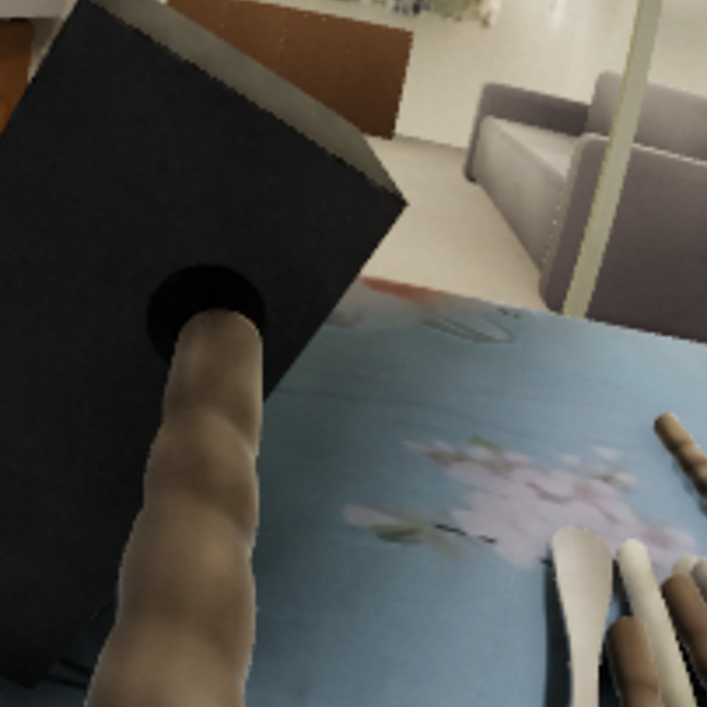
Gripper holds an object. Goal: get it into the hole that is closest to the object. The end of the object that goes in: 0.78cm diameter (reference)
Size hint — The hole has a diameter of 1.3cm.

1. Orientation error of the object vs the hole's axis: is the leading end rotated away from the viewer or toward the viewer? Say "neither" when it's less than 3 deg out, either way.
neither
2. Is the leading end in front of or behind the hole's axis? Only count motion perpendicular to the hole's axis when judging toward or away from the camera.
In front
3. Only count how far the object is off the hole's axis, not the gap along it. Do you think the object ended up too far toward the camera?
Yes
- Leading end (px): [220, 344]
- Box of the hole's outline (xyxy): [145, 264, 268, 378]
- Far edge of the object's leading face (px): [213, 382]
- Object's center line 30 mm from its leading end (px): [193, 536]
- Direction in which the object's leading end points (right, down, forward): [0.10, -0.26, 0.96]
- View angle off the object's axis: 23 deg
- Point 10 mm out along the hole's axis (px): [199, 360]
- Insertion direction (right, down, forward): [0.10, -0.25, 0.96]
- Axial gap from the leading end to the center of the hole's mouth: 11.8 mm
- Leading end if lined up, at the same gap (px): [197, 368]
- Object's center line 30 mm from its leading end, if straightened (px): [190, 534]
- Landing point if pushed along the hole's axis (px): [226, 301]
